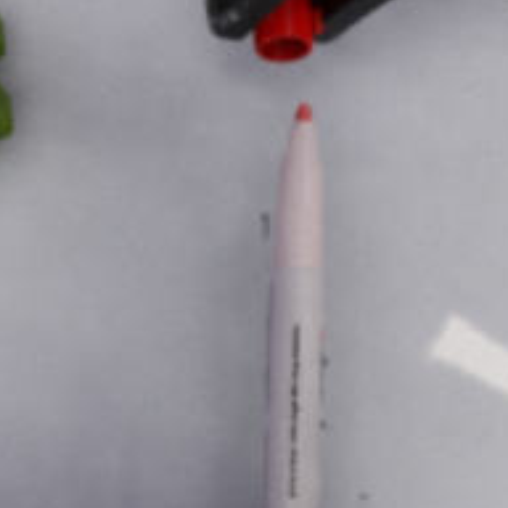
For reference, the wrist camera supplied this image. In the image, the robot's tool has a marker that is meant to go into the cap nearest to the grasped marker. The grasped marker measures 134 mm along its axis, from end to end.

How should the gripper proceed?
Tilt the marker's rear end 6° right and 4° toward the camera, pivoting on its leading end. Shift the marker 2.9 mm left and 4.0 mm toward the camera. Then slide it straight in.

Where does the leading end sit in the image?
[304, 104]

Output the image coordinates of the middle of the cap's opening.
[284, 49]

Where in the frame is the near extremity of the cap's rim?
[283, 37]

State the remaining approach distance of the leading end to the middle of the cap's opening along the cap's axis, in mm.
10.2 mm

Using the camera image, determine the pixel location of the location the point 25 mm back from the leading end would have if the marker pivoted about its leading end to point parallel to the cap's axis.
[314, 227]

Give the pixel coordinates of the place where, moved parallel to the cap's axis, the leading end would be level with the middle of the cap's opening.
[300, 58]

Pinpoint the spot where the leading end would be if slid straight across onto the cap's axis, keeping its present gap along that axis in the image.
[287, 95]
